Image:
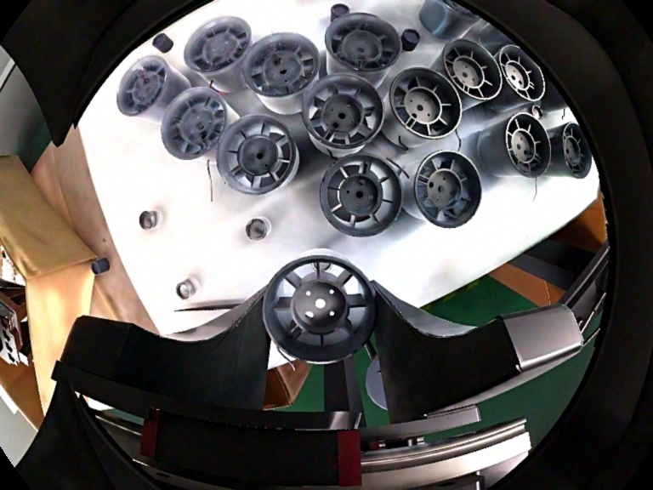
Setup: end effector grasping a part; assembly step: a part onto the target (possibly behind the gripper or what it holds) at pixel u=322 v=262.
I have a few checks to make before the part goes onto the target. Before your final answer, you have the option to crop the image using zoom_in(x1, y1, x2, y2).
zoom_in(250, 220, 390, 360)
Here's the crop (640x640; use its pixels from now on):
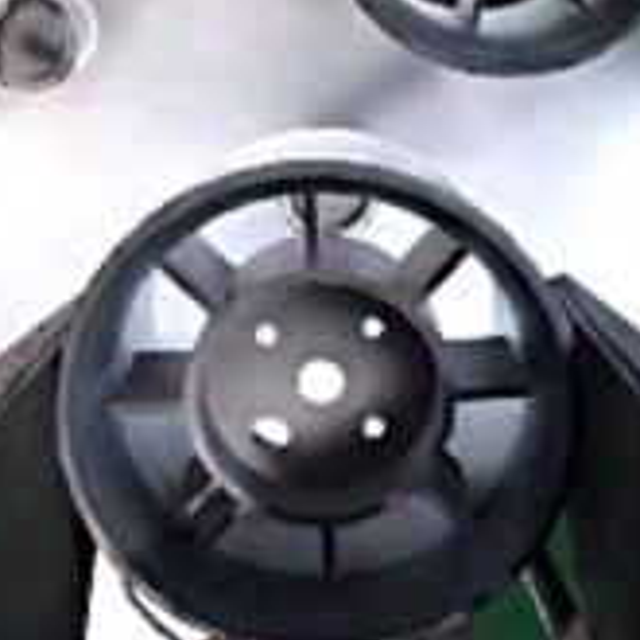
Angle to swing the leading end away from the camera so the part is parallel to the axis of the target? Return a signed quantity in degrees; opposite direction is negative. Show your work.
If it were straight, the part would be seen about 21° from end-on
It's seen about 15° from end-on
Its back end leans 21 - 15 = 6° nearer to the camera, so its leading end points further from the camera
Answer: -6
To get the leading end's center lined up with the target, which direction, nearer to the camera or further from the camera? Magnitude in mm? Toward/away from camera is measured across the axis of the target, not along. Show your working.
Leading end at (323, 308), target at (329, 194)
Gap along the axis ≈ 41.3 mm
Pushed straight on, it lands at (325, 226)
Its miss has a component of 31.4 px further from the camera
Scale that way ≈ 5.47 px/mm
Offset = 31.4 / 5.47 = 5.7 mm
Answer: 5.7 mm nearer
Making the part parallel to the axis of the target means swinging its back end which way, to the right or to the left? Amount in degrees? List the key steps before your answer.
Leading end at (323, 308)
50 mm back along its center line: (319, 429)
If it were straight, that would be at (319, 475)
The difference has a component of 1.3 px to the left
At about 9.53 px/mm, that's 1.3 / 9.53 = 0.1 mm
Its back end leans asin(0.1 / 50) = 0° that way
Answer: 0°
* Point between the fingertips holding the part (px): (319, 274)
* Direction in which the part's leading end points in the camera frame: [-0.01, -0.09, 1.00]
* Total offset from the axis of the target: 5.8 mm
